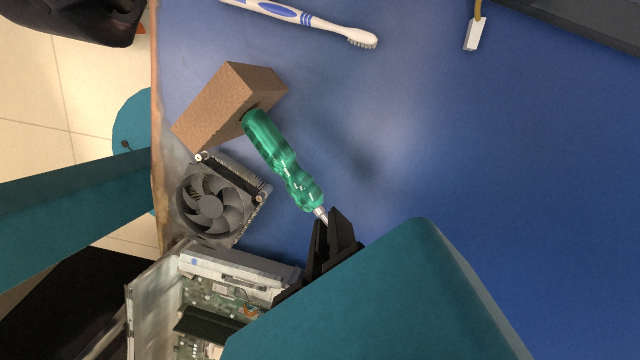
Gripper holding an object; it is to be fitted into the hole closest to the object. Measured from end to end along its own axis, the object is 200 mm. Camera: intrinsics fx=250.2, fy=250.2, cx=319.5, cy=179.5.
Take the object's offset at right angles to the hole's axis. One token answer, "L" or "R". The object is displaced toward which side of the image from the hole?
L
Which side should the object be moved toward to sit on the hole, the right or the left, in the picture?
right
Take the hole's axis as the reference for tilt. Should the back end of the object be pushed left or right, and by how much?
Right, 4°
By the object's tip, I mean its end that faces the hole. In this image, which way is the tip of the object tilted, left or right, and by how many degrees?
Right, 4 degrees
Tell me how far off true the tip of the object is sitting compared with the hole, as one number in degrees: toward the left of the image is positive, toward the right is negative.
-4°
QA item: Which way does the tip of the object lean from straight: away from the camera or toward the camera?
The tip leans 14° away from the camera.
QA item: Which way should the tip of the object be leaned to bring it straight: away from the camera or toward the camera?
The tip should be leaned 14° toward the camera.
